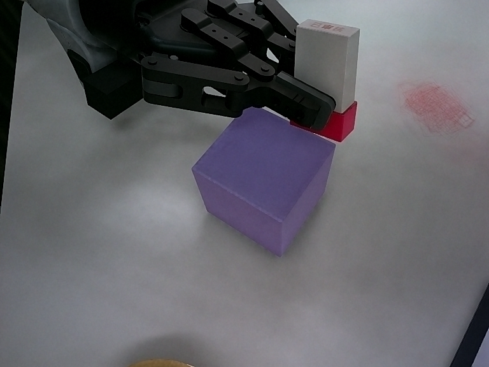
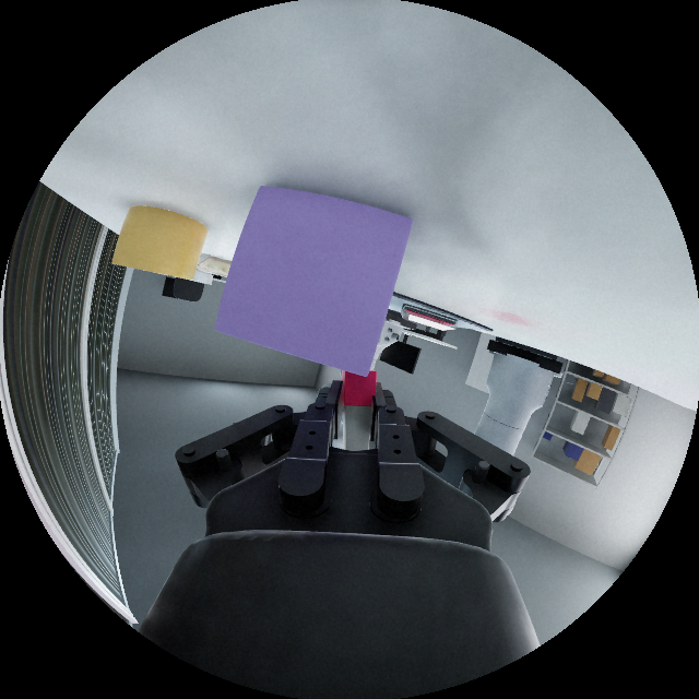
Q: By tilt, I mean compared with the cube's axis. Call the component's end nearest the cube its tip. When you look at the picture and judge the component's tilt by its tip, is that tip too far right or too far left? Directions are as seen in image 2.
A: The tip is too far left.

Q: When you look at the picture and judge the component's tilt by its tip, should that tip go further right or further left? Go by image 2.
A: The tip should go further right.

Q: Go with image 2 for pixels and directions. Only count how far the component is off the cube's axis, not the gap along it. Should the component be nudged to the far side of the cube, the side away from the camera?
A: No

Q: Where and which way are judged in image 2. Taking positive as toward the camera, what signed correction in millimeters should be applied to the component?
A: +21.2 mm

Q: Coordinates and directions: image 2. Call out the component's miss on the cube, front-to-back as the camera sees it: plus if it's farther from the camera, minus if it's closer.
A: +21.2 mm

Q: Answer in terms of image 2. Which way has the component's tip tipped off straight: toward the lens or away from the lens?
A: Away from the lens, by 12°.

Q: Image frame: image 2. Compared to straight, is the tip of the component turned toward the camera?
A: No

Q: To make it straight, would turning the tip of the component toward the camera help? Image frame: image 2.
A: Yes

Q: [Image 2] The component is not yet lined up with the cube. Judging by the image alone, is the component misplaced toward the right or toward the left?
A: Toward the right

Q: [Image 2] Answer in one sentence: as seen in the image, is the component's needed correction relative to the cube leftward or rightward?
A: Its needed correction is leftward.

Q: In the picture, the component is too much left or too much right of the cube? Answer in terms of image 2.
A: Too much right
